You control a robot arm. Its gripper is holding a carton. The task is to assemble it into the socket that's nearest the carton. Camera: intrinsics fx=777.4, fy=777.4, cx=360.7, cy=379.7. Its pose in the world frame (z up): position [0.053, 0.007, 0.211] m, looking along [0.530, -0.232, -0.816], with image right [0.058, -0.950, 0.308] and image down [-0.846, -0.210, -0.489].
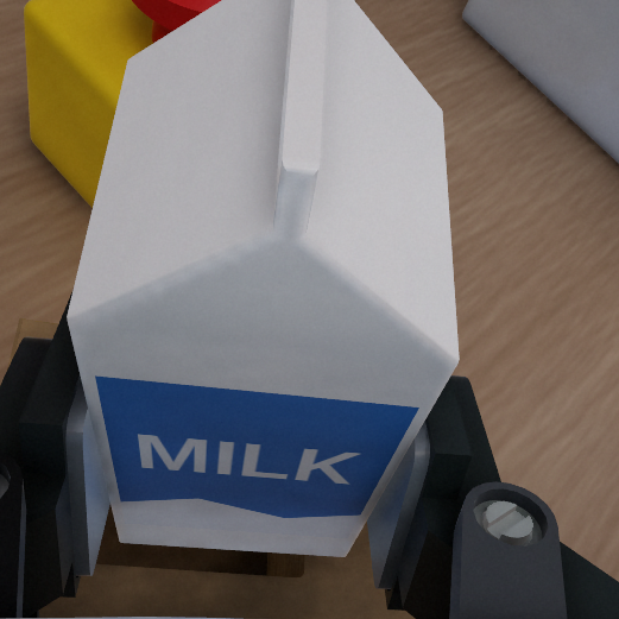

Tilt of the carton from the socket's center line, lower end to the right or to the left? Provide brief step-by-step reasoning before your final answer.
Lower end at (244, 448)
50 mm back along its center line: (266, 304)
If it were straight, that would be at (307, 306)
The difference has a component of 39.3 px to the left
At about 6.93 px/mm, that's 39.3 / 6.93 = 5.7 mm
Its top leans asin(5.7 / 50) = 7° that way, so its lower end points to the right
=> right

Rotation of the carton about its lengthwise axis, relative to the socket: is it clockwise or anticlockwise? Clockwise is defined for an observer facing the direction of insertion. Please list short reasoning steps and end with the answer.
Across its lower end, its midline runs from (135, 439) to (348, 457)
Matched to the socket, that would run from (135, 442) to (348, 455)
So it's rolled about 2° clockwise
=> clockwise

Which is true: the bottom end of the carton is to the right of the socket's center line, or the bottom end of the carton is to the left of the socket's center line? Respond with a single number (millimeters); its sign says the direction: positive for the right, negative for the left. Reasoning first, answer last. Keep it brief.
Lower end at (244, 448), socket at (205, 469)
Gap along the axis ≈ 12.5 mm
Pushed straight in, it lands at (233, 473)
Its miss has a component of 27.8 px to the right
Scale that way ≈ 4.78 px/mm
Offset = 27.8 / 4.78 = 5.8 mm
=> 5.8

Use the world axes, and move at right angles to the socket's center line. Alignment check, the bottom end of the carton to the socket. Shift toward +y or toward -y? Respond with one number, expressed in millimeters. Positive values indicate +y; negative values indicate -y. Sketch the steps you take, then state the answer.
Move to the right ≈ -5.8 mm, along [-0.19, -0.98, 0.00]
Move further from the camera ≈ -1.4 mm, along [0.98, -0.19, 0.00]
y: -5.8 × -0.98 + -1.4 × -0.19 = 6.0 mm
=> 6.0

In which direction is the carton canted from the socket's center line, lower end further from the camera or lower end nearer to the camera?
further

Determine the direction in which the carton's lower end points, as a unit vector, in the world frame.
[0.02, -0.12, -0.99]

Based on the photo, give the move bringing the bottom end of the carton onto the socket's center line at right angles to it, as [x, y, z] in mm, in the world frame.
[-0.2, 6.0, 0.0]

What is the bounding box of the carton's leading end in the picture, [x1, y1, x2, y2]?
[118, 348, 349, 558]

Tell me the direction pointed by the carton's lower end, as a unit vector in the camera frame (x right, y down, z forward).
[-0.19, 0.49, 0.85]
